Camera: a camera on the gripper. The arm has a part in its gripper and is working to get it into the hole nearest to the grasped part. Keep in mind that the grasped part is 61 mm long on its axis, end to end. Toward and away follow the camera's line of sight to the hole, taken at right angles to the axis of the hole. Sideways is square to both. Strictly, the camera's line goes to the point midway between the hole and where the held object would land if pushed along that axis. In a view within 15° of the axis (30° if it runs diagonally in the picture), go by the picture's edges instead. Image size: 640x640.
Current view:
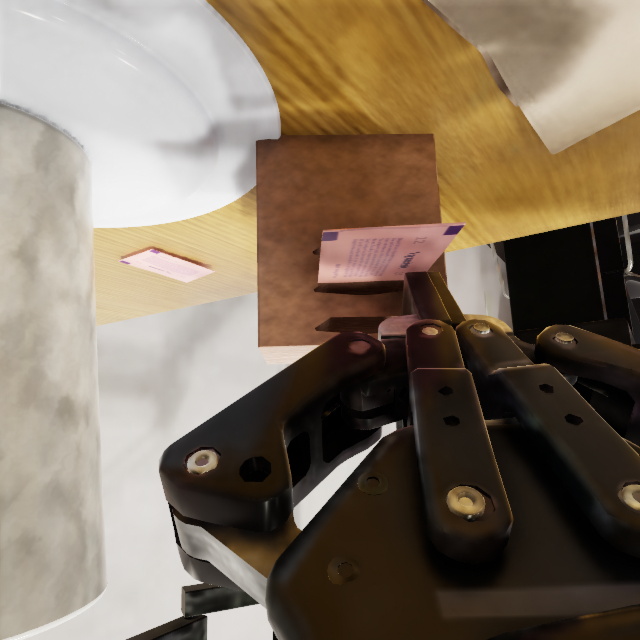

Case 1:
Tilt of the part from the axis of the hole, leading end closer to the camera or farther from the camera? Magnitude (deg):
4.9 deg farther
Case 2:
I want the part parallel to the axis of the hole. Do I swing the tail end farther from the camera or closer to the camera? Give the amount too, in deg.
4.9 deg farther
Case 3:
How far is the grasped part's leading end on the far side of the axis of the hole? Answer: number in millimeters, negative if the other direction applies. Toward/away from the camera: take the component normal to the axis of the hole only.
0
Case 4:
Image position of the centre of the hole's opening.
[367, 286]
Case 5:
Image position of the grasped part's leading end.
[369, 281]
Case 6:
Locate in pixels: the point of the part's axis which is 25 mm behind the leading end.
[377, 264]
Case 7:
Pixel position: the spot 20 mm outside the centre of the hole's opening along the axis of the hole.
[375, 269]
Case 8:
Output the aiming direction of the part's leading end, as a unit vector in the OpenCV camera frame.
[0.00, 0.13, 0.99]
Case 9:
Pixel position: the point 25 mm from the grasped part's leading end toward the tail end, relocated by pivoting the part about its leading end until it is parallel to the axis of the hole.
[380, 257]
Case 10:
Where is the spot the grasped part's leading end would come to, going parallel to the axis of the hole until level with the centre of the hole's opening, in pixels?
[366, 286]
